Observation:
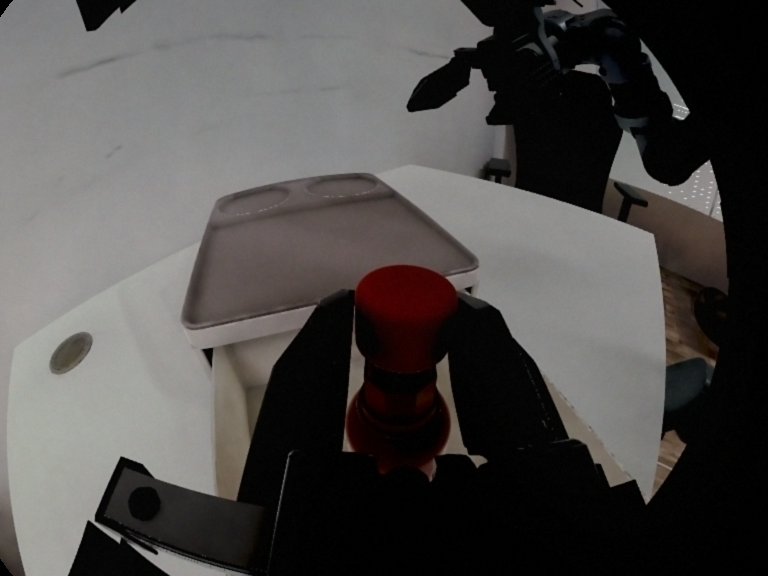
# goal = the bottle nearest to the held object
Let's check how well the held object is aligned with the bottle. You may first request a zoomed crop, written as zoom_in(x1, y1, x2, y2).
zoom_in(320, 240, 520, 440)
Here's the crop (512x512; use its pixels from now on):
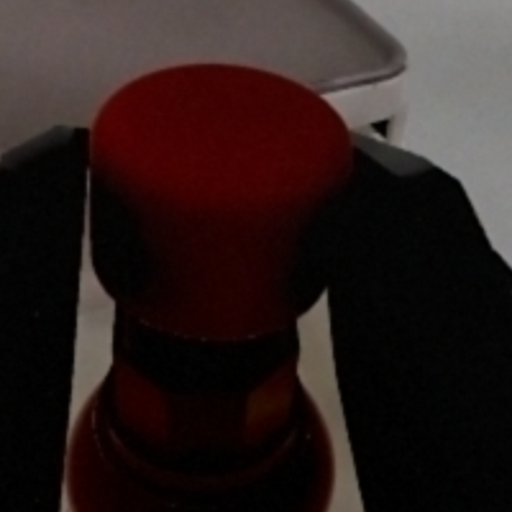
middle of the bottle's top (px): [206, 320]
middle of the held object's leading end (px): [211, 253]
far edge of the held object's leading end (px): [213, 182]
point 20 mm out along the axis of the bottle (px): [210, 201]
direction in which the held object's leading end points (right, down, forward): [-0.04, 0.84, 0.54]
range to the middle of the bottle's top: 10.7 cm
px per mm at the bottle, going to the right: 7.8
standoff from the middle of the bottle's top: 7 mm
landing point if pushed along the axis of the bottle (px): [209, 289]
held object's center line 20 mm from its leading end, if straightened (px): [215, 124]
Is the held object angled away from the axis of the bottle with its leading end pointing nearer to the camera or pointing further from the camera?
nearer
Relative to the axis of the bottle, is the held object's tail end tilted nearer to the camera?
no
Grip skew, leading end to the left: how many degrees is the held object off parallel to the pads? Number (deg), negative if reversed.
0.4
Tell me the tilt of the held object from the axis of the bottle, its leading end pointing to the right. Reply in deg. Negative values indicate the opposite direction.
-2.9
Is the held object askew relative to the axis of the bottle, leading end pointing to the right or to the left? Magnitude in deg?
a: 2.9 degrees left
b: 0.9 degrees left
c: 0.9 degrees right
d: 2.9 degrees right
a
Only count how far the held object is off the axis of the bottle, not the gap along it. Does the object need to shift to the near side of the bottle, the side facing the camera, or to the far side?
near
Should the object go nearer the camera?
Yes
